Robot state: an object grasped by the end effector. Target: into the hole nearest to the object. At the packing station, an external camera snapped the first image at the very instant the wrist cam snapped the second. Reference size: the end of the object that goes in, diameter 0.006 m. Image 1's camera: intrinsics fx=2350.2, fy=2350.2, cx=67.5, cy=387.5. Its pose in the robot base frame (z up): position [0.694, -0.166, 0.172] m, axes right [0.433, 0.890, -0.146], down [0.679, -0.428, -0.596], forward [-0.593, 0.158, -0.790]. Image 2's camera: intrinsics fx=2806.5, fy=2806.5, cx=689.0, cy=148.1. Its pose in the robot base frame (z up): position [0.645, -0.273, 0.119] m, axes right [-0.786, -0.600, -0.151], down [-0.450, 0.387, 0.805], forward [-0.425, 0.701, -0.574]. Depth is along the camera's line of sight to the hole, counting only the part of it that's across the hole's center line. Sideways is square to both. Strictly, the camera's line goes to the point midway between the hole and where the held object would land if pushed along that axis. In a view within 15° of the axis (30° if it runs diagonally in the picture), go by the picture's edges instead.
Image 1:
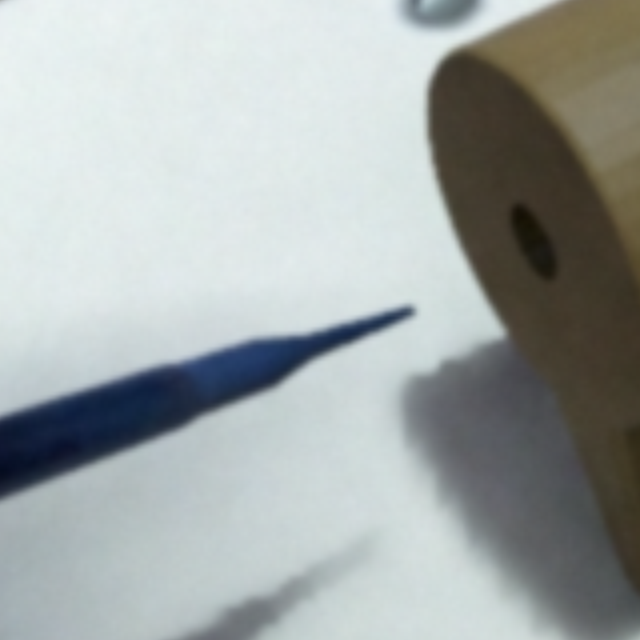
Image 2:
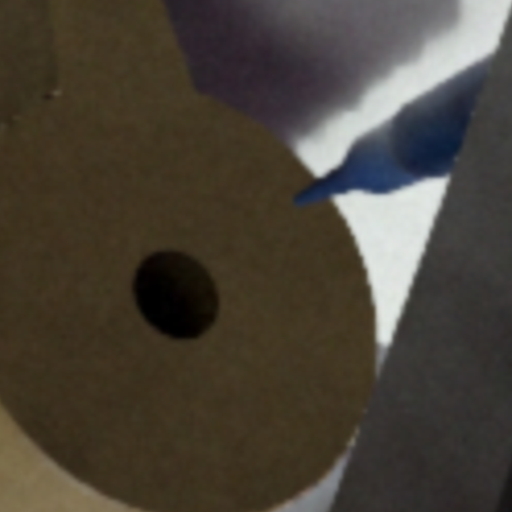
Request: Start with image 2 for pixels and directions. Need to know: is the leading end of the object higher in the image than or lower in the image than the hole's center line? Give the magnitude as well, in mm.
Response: 0.2 mm higher

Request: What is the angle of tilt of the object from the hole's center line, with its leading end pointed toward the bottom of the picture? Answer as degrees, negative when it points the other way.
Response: -4

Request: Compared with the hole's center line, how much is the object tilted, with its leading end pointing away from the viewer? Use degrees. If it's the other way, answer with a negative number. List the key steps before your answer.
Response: If it were straight, the object would be seen about 38° from end-on
It's seen about 22° from end-on
Its back end leans 38 - 22 = 16° toward the viewer, so its leading end points away from the viewer
=> 16

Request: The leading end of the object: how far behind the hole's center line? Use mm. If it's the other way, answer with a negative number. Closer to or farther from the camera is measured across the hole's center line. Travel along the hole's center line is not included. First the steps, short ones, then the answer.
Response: Image 2: leading end at [299, 199], hole at [176, 294]
Image 1: leading end at [412, 310], hole at [533, 242]
Let g be the gap along the axis, d the offset away from image 2's camera, and s the offset downward in image 2
s ≈ -0.2 mm
In image 2 it looks 11.9 mm out along the axis: 0.58 g + 0.82 d = 11.9
In image 1 it looks 12.5 mm out along the axis: 0.94 g + 0.35 d + 0.02 s = 12.5
Solving: g = 10.7 mm, d = 6.9 mm
=> 6.9
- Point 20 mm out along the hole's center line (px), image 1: [339, 337]
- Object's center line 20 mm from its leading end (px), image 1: [234, 374]
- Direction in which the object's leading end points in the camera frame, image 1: [0.85, -0.30, 0.43]
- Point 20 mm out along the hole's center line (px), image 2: [304, 199]
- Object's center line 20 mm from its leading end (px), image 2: [392, 155]
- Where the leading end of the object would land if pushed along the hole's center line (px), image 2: [231, 250]
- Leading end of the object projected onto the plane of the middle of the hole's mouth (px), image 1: [512, 261]

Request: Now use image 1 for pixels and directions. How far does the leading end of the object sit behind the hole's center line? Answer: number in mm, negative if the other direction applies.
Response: 6.9
